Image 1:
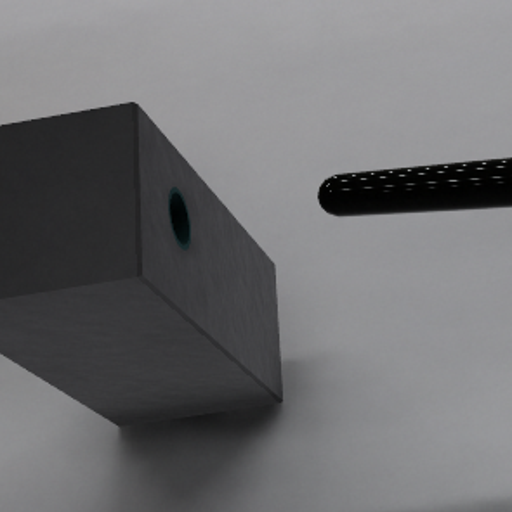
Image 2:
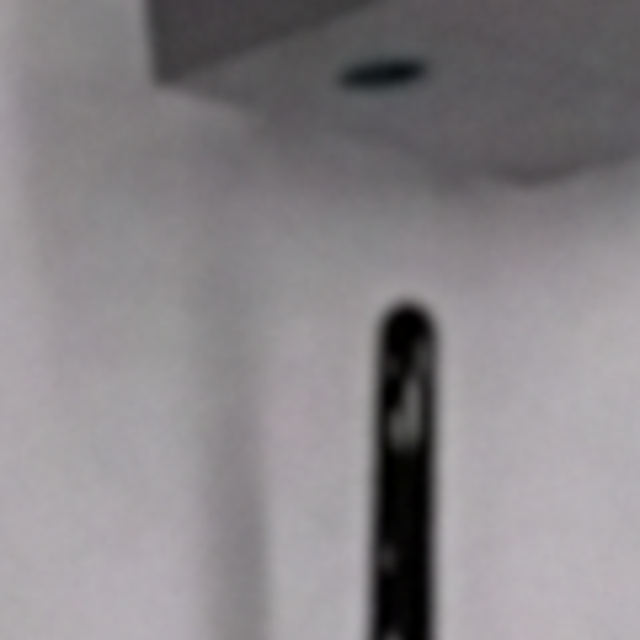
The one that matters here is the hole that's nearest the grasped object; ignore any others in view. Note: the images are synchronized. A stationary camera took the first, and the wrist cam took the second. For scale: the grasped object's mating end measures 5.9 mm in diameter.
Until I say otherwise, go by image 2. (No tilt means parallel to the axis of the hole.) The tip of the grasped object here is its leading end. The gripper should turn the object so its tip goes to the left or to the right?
So the tip goes to the left.

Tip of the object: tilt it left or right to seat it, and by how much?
Left by 7°
